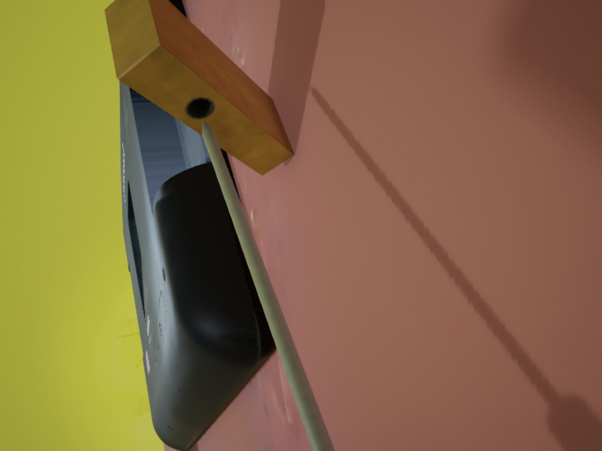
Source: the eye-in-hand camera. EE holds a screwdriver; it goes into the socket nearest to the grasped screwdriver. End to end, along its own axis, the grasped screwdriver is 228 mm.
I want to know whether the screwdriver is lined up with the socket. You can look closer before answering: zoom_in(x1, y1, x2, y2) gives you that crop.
zoom_in(140, 80, 240, 180)
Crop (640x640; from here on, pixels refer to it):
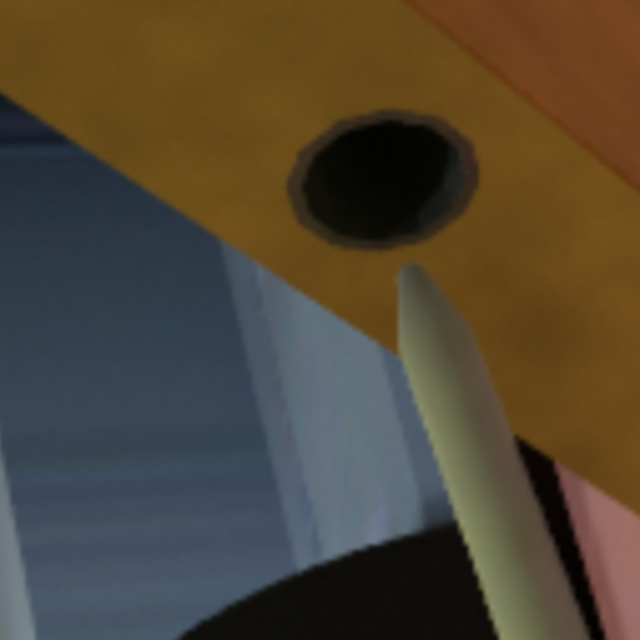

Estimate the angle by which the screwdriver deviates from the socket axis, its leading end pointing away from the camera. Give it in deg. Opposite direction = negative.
13

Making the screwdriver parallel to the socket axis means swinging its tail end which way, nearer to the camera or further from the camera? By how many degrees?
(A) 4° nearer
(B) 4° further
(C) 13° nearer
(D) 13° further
D

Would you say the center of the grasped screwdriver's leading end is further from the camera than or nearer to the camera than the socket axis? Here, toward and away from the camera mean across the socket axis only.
further

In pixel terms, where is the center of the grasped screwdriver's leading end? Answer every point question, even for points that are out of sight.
(411, 275)

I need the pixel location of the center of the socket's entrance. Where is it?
(384, 182)

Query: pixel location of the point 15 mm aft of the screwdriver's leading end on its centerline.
(468, 430)

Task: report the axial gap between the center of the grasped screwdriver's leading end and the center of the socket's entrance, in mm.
5.6

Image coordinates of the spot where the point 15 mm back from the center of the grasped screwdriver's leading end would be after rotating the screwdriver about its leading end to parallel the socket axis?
(471, 478)

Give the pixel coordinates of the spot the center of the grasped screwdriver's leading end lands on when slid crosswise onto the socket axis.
(405, 254)

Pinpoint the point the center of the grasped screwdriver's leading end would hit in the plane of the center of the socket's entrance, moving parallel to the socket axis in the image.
(390, 204)
